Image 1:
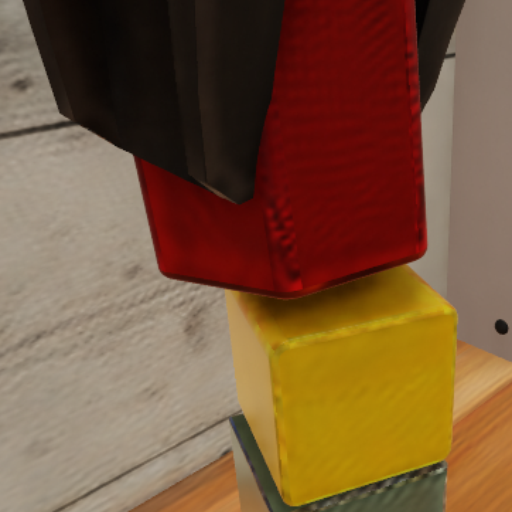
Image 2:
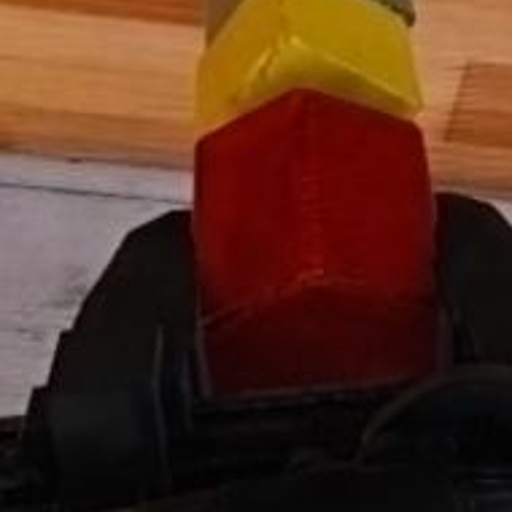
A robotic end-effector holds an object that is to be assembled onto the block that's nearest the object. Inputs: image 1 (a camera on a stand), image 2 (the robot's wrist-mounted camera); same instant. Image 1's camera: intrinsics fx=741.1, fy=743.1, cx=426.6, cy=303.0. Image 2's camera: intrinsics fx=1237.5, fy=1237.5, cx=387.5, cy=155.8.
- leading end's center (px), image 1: (301, 245)
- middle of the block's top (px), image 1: (334, 281)
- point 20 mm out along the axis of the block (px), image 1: (329, 155)
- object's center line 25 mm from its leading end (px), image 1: (279, 78)
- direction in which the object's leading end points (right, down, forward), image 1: [0.05, 0.90, 0.43]
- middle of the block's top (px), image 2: (308, 133)
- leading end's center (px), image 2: (312, 178)
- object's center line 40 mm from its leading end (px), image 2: (326, 368)
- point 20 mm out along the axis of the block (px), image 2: (314, 210)
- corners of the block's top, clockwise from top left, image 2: (286, 34), (425, 109), (327, 221), (192, 157)
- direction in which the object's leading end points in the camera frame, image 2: [-0.10, -0.68, 0.72]
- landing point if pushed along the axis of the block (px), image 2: (310, 160)
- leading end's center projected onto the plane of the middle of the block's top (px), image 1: (303, 273)
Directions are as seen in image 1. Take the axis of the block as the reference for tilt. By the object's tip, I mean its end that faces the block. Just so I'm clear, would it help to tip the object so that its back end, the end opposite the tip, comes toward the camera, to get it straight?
Yes
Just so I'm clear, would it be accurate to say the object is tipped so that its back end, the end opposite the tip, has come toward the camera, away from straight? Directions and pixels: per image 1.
No
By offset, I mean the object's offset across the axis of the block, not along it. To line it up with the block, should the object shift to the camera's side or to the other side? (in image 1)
the camera's side
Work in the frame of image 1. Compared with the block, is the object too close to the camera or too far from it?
Too far
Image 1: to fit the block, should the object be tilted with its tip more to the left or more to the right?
left
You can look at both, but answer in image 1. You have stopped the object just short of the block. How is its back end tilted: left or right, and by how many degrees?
Left, 4°
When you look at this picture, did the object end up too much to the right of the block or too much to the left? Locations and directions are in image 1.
left
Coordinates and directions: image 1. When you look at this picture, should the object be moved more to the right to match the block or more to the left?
right
